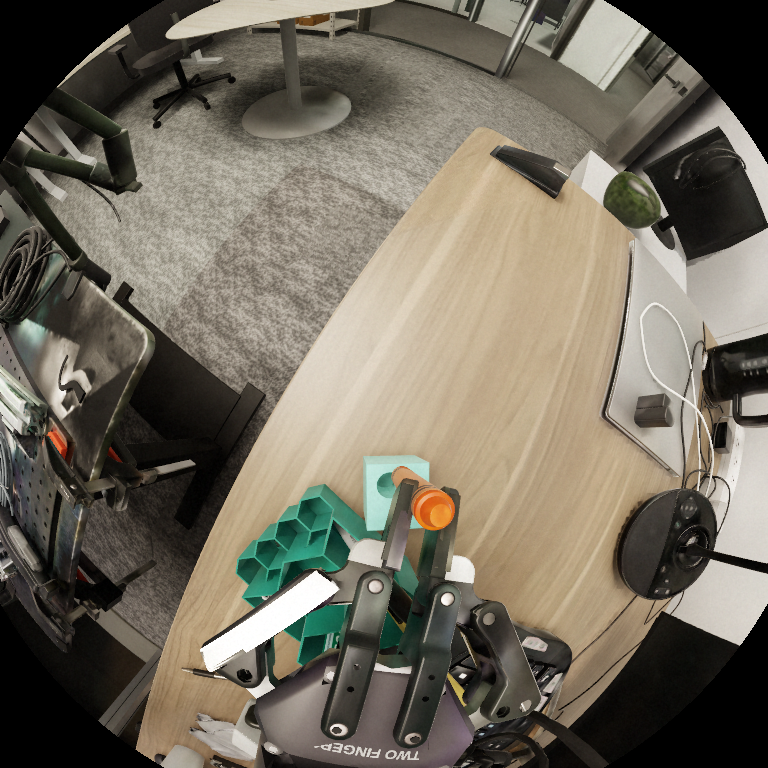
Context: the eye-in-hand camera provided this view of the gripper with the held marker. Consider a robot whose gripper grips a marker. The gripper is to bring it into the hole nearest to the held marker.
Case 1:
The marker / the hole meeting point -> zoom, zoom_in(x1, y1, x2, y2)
zoom_in(350, 430, 450, 530)
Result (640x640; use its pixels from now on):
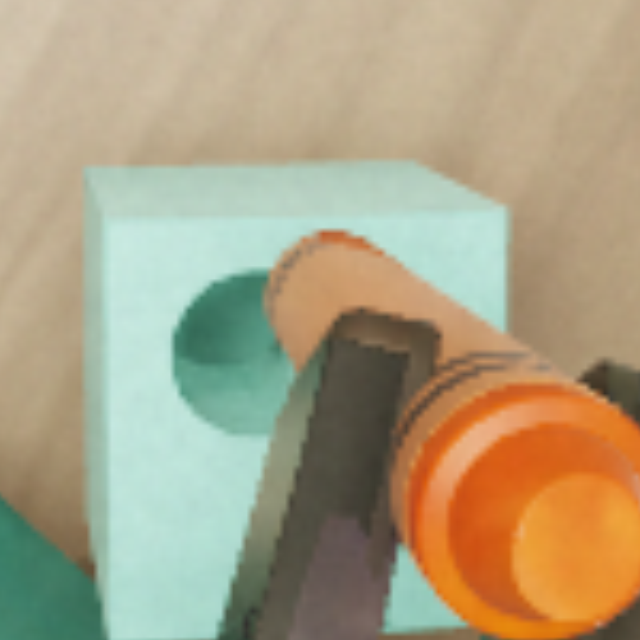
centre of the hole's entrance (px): (257, 354)
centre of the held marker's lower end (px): (331, 294)
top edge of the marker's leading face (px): (331, 229)
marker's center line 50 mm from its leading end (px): (396, 362)
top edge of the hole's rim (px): (257, 269)
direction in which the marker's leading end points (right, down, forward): [-0.05, 0.18, 0.98]
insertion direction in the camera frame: [-0.11, 0.12, 0.99]
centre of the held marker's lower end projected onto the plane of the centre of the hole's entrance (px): (327, 290)
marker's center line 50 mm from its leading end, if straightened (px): (431, 397)

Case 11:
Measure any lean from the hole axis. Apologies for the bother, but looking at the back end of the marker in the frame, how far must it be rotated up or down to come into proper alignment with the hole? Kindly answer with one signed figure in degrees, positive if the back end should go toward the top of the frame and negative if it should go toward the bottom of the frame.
-4°

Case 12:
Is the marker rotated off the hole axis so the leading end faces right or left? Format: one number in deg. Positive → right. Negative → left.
3

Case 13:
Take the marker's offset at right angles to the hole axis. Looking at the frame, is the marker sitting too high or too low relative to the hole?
Too high

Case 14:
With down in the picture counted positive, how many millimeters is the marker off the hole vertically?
-7.0 mm
